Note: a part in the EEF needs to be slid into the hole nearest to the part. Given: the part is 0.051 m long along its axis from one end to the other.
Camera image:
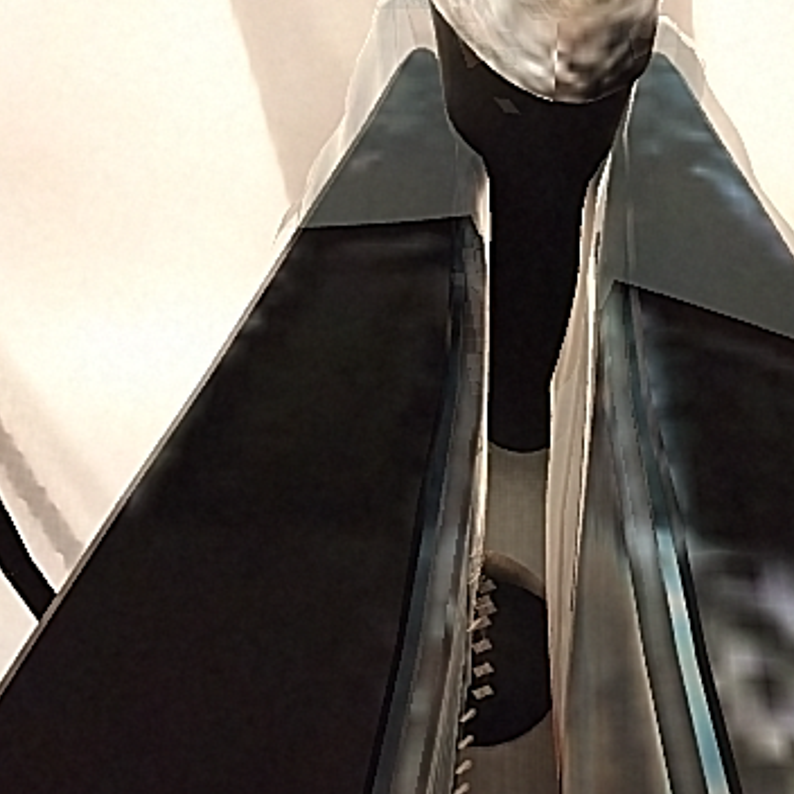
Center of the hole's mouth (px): (474, 645)
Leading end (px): (523, 413)
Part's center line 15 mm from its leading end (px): (526, 197)
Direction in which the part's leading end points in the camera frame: [0.03, 0.64, 0.77]
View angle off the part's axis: 32 degrees
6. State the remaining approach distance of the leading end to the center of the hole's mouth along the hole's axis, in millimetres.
Unclear from nearly end-on: probably 11 to 22 mm. A look from the side would help.
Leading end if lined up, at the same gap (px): (426, 597)
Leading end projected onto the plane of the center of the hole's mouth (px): (548, 499)
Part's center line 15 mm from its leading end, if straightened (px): (491, 307)
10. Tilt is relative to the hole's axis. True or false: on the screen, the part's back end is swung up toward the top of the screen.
True
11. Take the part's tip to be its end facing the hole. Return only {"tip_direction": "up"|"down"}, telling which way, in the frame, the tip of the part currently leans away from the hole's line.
{"tip_direction": "down"}
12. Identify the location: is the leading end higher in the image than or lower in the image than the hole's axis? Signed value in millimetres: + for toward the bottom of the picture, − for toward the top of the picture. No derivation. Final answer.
-8.0
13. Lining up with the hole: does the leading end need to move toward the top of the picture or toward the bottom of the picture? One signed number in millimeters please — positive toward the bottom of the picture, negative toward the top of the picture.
8.0
